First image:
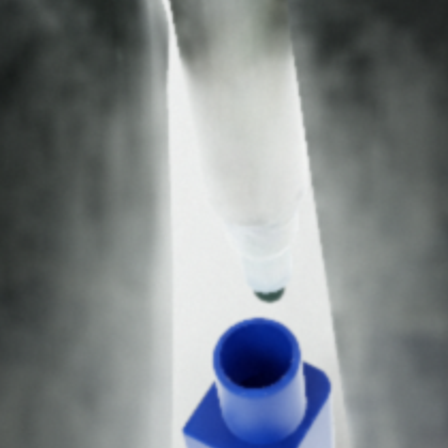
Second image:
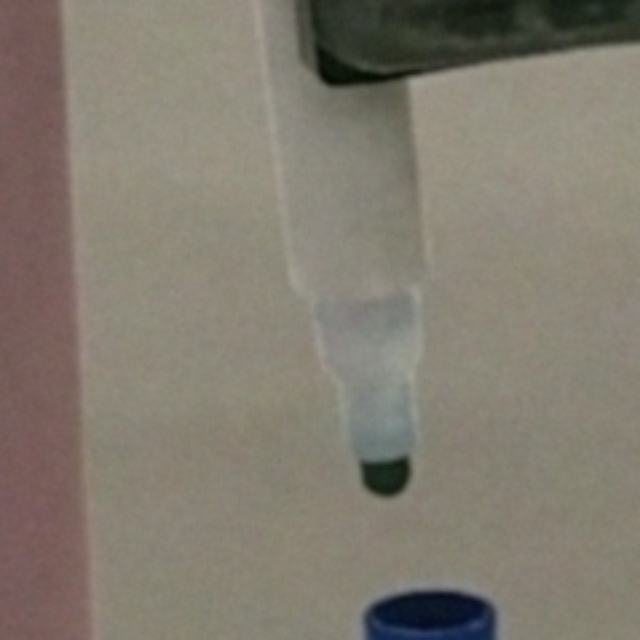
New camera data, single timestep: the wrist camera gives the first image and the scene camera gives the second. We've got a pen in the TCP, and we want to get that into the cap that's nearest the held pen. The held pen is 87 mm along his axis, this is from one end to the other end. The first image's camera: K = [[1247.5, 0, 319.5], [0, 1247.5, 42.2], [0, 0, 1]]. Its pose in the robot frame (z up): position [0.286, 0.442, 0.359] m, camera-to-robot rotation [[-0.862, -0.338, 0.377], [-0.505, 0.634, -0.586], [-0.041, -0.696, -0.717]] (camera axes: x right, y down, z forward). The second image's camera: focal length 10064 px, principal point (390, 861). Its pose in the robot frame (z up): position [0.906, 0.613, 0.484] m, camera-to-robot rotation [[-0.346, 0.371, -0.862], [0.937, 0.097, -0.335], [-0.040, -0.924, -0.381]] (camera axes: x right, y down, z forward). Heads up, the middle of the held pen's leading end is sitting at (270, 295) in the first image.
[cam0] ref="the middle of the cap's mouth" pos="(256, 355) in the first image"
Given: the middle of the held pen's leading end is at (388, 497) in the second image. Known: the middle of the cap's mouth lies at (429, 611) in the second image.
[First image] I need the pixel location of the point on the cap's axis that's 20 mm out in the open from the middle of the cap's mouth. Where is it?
(238, 239)
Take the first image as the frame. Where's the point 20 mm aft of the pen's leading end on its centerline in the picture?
(251, 154)
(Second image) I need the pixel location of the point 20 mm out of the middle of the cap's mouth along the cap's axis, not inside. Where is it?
(417, 325)
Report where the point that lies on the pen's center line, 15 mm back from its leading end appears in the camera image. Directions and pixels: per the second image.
(362, 285)
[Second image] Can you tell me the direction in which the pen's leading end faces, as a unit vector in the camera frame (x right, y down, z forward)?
[0.12, 0.91, 0.41]
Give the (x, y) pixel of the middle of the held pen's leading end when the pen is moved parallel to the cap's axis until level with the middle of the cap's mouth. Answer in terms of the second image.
(393, 604)
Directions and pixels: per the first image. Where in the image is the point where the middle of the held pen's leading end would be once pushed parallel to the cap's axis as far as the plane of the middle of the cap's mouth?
(276, 336)
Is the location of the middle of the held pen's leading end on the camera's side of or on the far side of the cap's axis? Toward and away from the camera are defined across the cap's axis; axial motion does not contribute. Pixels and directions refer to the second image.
Far side
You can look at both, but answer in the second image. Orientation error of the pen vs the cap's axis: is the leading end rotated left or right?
Right
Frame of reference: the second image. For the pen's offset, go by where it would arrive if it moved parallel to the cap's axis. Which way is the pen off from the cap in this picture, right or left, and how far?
Left, 2.4 mm
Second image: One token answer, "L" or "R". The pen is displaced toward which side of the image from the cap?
L
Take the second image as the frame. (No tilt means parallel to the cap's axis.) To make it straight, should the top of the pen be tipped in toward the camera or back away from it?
It should be tipped 2 degrees back away from the camera.
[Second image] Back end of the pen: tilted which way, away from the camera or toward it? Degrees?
Toward the camera, 2°
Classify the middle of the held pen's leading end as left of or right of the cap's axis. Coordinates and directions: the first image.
Right
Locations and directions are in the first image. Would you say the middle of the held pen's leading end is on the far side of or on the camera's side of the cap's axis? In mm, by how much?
1.8 mm to the far side
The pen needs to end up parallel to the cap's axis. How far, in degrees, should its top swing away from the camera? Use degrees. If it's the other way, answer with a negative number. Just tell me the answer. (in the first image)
-5
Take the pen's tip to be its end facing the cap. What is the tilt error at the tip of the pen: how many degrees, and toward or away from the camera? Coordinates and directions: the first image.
5° toward the camera
